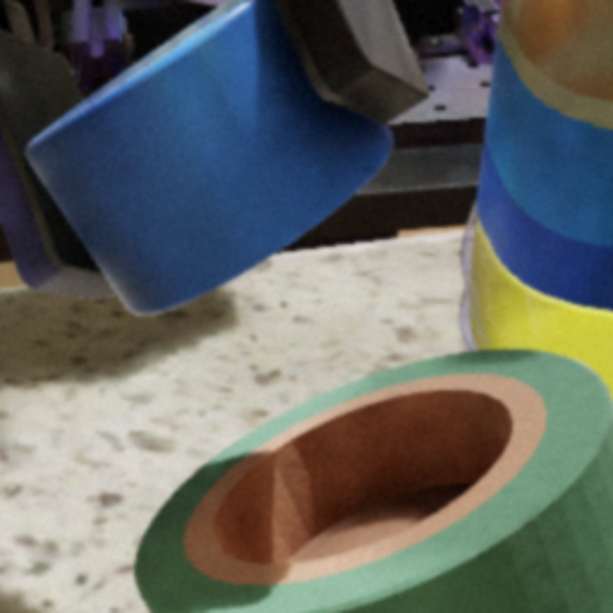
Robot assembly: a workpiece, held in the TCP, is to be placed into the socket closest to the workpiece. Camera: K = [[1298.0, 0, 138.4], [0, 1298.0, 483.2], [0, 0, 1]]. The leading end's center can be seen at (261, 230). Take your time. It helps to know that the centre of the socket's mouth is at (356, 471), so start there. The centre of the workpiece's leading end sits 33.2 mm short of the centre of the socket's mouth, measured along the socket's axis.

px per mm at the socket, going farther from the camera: 3.0
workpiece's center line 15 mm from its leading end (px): (201, 134)
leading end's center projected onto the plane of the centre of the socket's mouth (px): (352, 439)
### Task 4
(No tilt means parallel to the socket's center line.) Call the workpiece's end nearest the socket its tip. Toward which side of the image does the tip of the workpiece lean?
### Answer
Right
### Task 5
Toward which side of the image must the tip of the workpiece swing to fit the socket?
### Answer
Left
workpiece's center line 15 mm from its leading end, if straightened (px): (216, 126)
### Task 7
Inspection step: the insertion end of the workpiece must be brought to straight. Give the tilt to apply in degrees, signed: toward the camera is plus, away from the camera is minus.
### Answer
-2°
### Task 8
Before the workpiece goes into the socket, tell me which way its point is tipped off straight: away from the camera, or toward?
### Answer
Toward
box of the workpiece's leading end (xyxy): [132, 141, 398, 320]
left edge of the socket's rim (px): (211, 533)
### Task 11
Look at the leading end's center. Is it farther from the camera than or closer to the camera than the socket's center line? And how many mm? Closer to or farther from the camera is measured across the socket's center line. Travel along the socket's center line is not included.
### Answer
11 mm farther
